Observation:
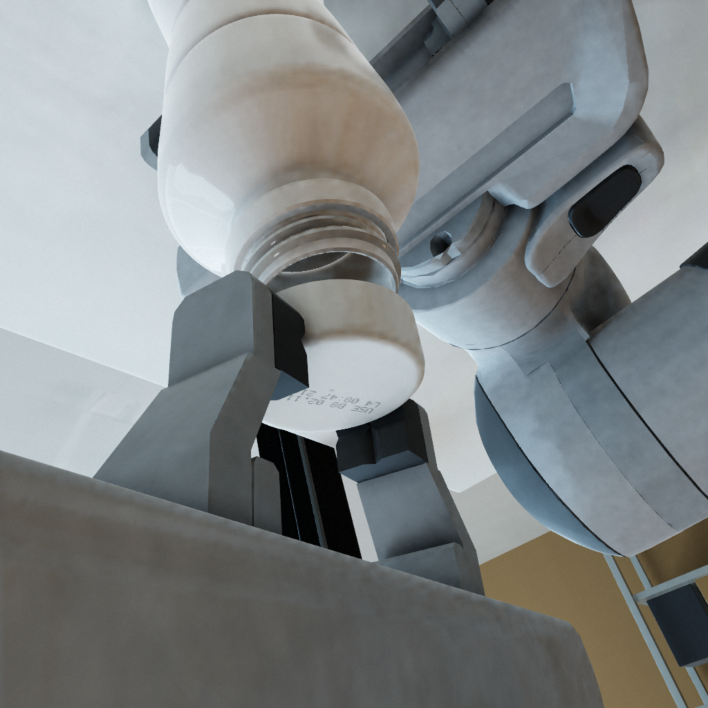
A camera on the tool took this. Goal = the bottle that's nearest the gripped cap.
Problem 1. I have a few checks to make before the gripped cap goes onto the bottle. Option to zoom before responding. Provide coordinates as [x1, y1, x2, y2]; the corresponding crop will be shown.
[170, 130, 510, 470]
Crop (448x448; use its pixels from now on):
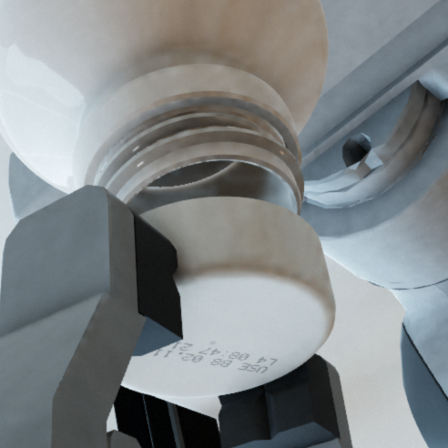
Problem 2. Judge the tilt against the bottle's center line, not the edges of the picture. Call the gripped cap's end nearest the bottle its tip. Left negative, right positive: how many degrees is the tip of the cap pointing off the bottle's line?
4.7°
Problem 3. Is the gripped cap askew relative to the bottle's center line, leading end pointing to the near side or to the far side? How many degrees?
Near side, 2.8°
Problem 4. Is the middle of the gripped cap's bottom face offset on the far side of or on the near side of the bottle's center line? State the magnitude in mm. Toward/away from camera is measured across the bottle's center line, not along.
Far side, 0.1 mm
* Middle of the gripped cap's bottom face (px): (203, 274)
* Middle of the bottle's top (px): (206, 229)
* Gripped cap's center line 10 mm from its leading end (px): (212, 326)
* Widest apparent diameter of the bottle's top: 201 px
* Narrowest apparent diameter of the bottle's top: 132 px
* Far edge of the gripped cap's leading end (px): (221, 333)
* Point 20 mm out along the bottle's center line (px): (234, 325)
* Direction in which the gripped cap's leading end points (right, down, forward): [-0.16, -0.82, 0.55]
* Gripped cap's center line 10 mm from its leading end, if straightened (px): (217, 323)
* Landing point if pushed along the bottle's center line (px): (192, 233)
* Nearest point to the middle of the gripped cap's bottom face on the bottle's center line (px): (218, 269)
